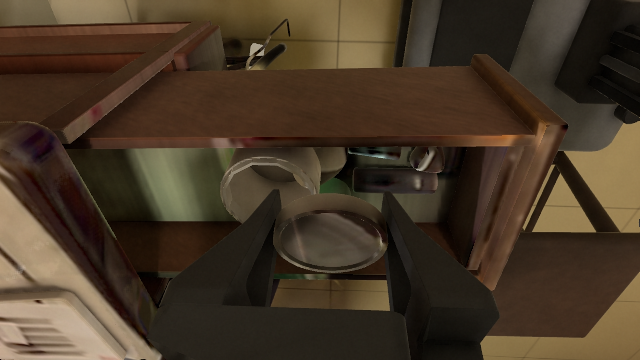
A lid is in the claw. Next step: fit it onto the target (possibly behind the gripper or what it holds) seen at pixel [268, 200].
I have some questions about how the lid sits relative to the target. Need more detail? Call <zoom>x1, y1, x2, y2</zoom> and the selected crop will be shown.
<zoom>170, 40, 490, 360</zoom>
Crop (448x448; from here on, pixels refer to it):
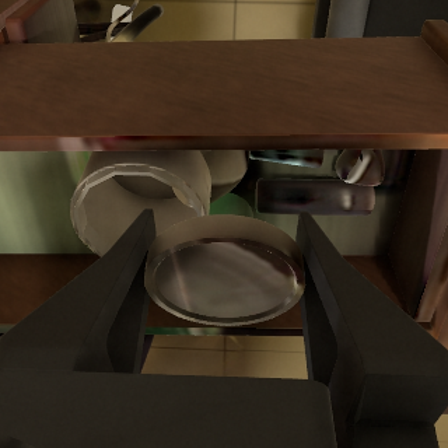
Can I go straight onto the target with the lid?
Not yet. Tilt the lid's back end 10 degrees toward the camera, pivoting on its leading end. Move the lid 31.7 mm left. Then push it straight on.
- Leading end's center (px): [224, 264]
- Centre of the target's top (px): [138, 224]
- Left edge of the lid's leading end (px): [147, 256]
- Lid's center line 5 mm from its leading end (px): [224, 276]
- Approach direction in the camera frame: [0.04, -0.60, 0.80]
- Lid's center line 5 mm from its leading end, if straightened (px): [224, 275]
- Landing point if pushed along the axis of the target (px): [225, 237]
